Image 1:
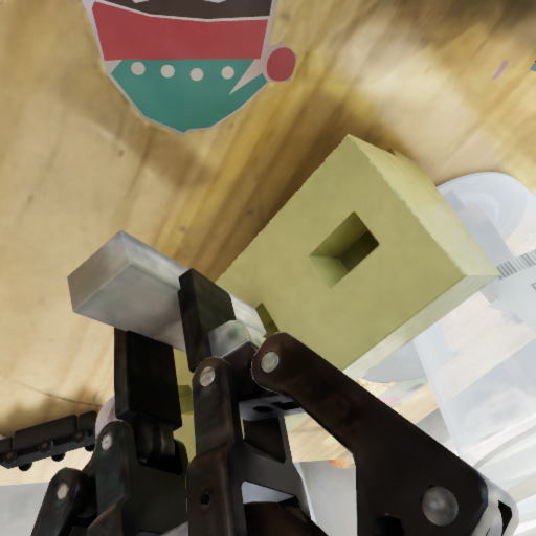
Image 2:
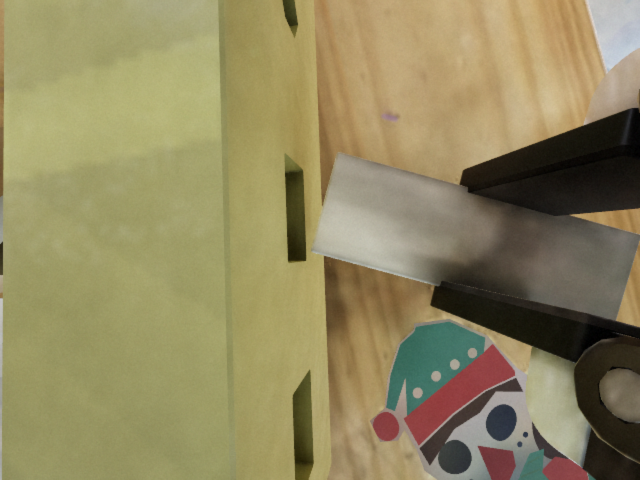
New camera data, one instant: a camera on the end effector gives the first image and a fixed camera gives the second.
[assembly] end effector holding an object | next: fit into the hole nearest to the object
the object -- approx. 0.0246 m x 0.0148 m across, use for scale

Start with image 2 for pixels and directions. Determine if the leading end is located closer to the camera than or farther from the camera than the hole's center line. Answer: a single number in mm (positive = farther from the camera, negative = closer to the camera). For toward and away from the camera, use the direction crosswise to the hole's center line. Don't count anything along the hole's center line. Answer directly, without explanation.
2
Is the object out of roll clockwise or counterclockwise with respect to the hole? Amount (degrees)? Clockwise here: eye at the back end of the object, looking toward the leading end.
1.9 deg counterclockwise
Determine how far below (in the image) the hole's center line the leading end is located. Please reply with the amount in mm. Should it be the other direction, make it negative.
-1
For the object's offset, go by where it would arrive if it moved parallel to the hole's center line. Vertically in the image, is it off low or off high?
High
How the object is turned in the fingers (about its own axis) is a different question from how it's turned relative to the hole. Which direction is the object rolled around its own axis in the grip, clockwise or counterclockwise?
counterclockwise
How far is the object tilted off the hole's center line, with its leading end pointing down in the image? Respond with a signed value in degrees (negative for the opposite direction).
-19.2
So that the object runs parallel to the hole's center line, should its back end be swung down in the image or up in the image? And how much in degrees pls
19.2 deg up
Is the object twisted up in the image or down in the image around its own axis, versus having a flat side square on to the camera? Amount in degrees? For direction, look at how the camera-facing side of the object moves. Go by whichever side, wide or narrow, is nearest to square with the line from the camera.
5.3 deg up
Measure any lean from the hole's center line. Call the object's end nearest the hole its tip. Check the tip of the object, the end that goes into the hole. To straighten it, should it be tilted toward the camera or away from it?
Away from it
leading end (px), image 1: (238, 336)
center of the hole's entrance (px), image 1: (252, 335)
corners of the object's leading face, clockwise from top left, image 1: (211, 338), (254, 305), (267, 333), (222, 366)
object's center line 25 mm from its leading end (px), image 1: (201, 318)
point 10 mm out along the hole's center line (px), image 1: (237, 337)
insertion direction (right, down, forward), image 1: [0.63, 0.01, 0.78]
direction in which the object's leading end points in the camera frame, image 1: [0.51, 0.37, 0.77]
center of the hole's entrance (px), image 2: (296, 211)
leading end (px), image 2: (323, 204)
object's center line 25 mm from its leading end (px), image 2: (415, 229)
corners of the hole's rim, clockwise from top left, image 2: (284, 151), (303, 169), (306, 260), (287, 263)
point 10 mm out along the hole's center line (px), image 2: (334, 208)
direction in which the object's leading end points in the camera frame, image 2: [-0.97, -0.26, -0.01]
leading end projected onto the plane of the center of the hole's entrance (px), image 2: (297, 206)
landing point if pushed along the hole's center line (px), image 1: (249, 334)
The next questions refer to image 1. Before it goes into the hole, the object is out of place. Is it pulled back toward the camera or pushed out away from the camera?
Pushed out
